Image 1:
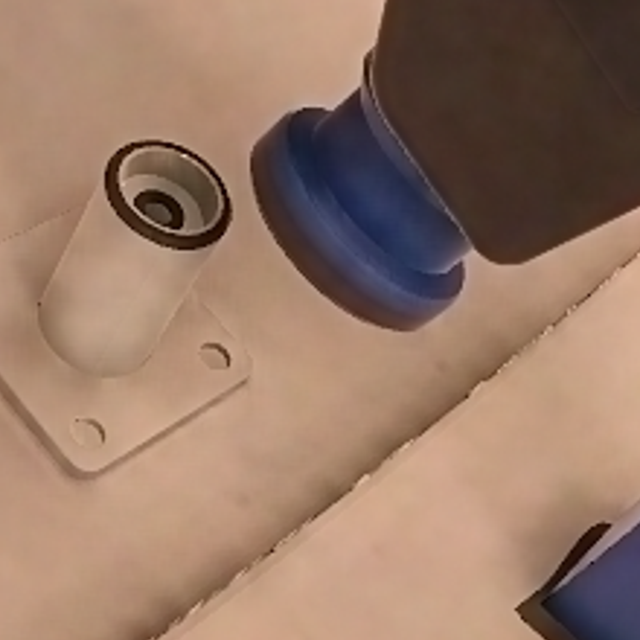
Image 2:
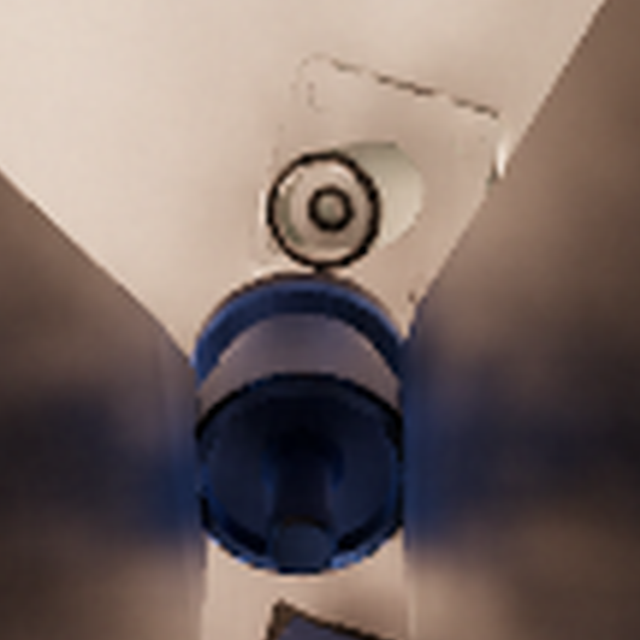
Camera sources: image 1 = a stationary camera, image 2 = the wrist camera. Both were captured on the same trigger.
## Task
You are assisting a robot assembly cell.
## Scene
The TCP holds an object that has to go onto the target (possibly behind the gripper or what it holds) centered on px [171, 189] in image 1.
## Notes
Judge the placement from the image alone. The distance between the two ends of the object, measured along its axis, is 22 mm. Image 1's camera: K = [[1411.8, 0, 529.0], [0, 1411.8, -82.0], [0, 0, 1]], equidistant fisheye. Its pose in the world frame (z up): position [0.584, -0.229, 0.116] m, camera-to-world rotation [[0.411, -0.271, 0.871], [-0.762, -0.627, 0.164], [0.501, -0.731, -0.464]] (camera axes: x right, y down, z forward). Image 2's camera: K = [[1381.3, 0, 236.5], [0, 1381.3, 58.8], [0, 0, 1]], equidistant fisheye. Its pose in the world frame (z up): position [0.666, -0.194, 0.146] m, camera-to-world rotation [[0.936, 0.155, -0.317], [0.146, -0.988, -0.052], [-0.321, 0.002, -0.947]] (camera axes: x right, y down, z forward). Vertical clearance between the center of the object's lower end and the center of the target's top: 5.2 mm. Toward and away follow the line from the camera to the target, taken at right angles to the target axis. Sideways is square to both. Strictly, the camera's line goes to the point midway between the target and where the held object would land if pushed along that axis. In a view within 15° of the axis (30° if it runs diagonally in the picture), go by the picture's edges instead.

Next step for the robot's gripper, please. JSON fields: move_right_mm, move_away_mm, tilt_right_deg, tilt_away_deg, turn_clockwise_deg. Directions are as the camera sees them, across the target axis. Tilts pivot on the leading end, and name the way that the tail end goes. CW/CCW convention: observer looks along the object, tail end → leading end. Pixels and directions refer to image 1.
{"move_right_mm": -9.9, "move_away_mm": 0.9, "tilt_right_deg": -13, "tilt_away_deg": -15, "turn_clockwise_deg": 0}
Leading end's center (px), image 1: (339, 235)
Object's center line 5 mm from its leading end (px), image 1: (398, 183)
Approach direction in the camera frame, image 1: [-0.50, 0.73, 0.46]
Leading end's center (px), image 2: (300, 368)
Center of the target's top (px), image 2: (321, 212)
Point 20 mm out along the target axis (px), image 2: (227, 250)
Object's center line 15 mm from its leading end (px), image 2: (301, 478)
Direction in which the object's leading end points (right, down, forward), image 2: [0.04, -0.21, 0.98]
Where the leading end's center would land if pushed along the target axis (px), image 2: (321, 353)
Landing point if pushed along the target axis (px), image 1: (303, 286)
